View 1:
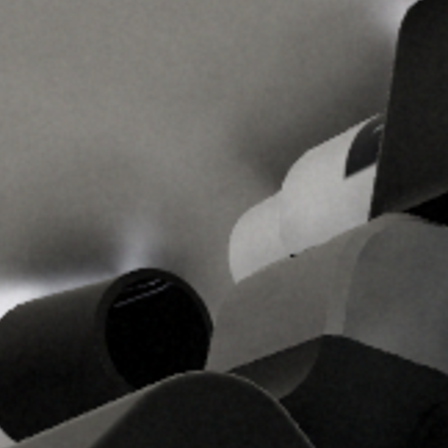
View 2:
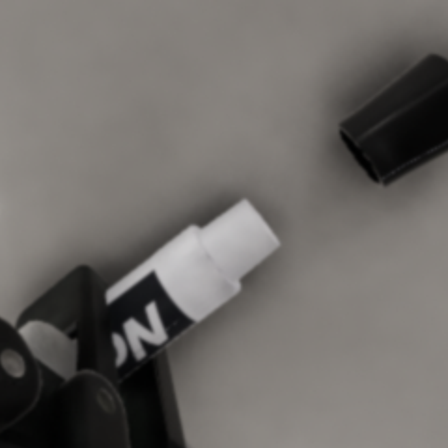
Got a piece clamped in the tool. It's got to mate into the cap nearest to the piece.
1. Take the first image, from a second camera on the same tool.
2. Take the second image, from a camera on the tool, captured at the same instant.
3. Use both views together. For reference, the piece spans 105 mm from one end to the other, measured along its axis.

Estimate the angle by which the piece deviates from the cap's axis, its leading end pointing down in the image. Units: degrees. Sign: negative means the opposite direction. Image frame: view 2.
-4
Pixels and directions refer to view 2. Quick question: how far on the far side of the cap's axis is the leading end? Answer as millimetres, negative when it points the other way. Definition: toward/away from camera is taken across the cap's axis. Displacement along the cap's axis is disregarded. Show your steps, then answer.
View 2: leading end at (262, 221), cap at (359, 156)
View 1: leading end at (280, 260), cap at (157, 336)
Let g be the gap along the axis, d the offset away from view 2's camera, and s the offset downward in view 2
s ≈ 0.2 mm
In view 2 it looks 23.8 mm out along the axis: 0.99 g + 0.14 d = 23.8
In view 1 it looks -2.9 mm across the axis (down is positive): -1.0 d - 0.07 s = -2.9
Solving: g = 23.6 mm, d = 2.9 mm
Answer: 2.9
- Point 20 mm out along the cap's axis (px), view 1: (267, 296)
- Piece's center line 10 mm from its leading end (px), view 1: (337, 234)
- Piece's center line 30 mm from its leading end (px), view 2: (151, 306)
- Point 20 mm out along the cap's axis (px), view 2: (276, 211)
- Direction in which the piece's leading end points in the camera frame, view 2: [0.78, -0.62, -0.11]
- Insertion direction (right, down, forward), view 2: [0.82, -0.57, -0.10]
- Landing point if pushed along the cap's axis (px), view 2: (358, 158)
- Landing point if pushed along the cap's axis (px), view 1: (149, 311)
